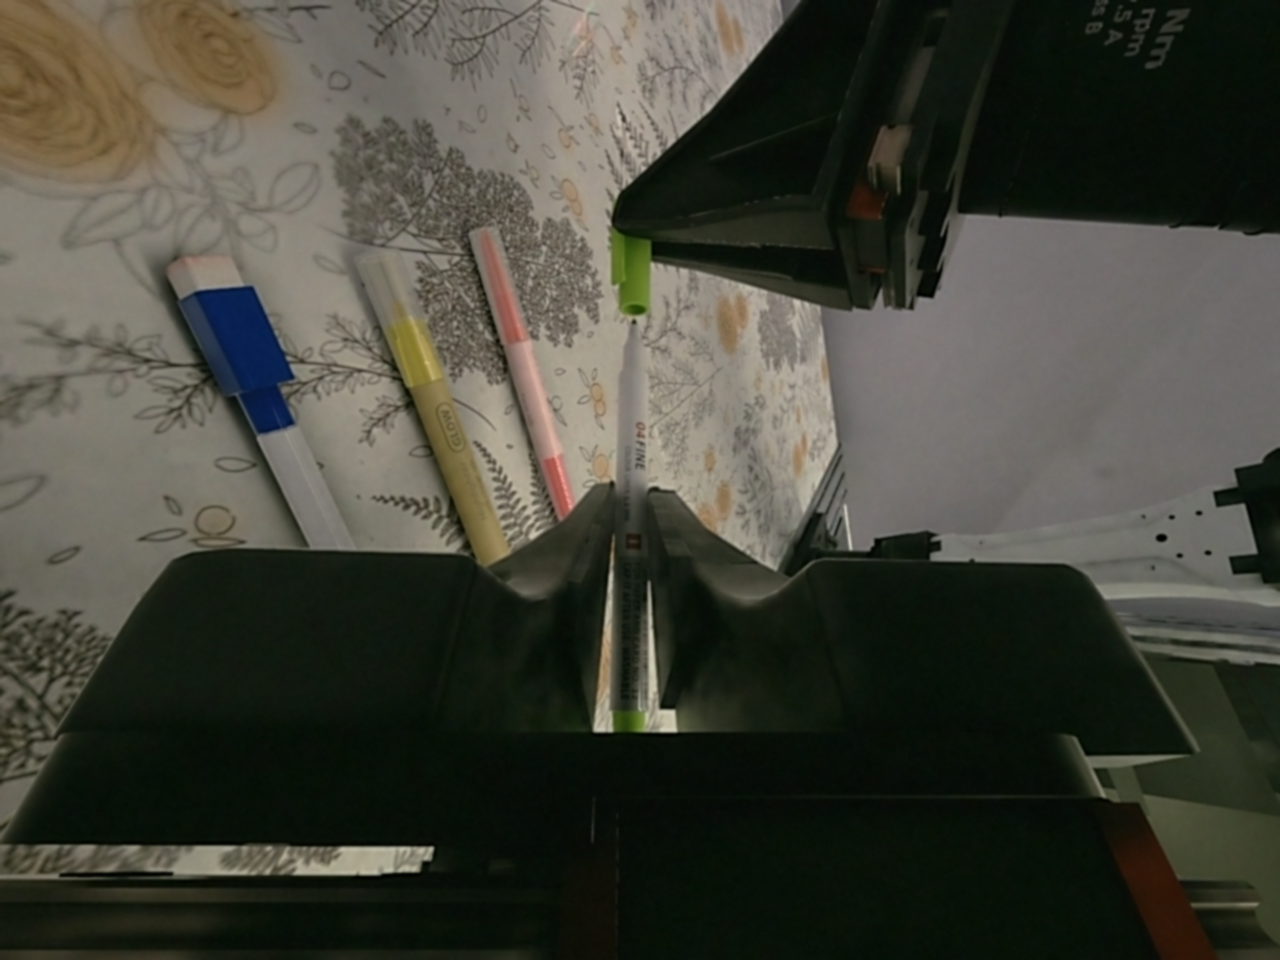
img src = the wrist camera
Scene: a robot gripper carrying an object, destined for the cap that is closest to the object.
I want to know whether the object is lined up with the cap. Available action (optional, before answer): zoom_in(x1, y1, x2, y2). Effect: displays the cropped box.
zoom_in(560, 280, 690, 410)
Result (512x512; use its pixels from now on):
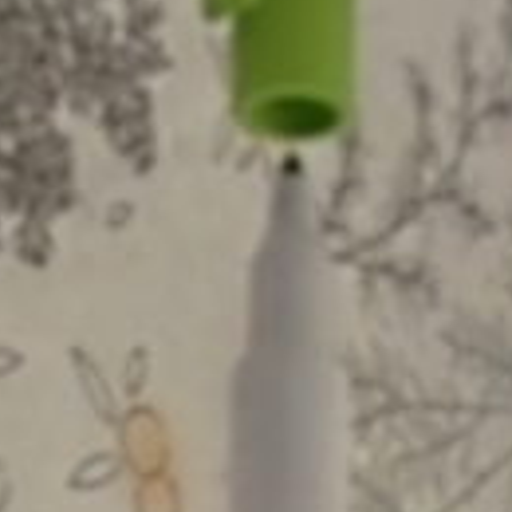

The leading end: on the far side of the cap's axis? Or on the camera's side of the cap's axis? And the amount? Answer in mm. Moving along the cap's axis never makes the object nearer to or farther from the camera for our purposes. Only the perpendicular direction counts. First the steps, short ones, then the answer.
Leading end at (292, 153), cap at (293, 115)
Gap along the axis ≈ 4.3 mm
Pushed straight in, it lands at (292, 107)
Its miss has a component of 8.7 px towards the camera
Scale that way ≈ 4.82 px/mm
Offset = 8.7 / 4.82 = 1.8 mm
Final answer: Camera's side, 1.8 mm

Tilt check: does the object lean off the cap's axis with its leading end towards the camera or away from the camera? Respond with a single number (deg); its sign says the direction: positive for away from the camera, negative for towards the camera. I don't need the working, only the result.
16

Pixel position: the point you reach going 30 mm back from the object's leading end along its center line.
(288, 443)

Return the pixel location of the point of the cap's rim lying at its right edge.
(339, 116)

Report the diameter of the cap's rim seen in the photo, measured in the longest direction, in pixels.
92 px

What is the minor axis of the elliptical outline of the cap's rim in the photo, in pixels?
40 px

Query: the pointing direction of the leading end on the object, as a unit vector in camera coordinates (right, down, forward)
[0.01, -0.93, 0.37]

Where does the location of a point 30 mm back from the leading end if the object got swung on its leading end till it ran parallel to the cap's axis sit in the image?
(289, 481)
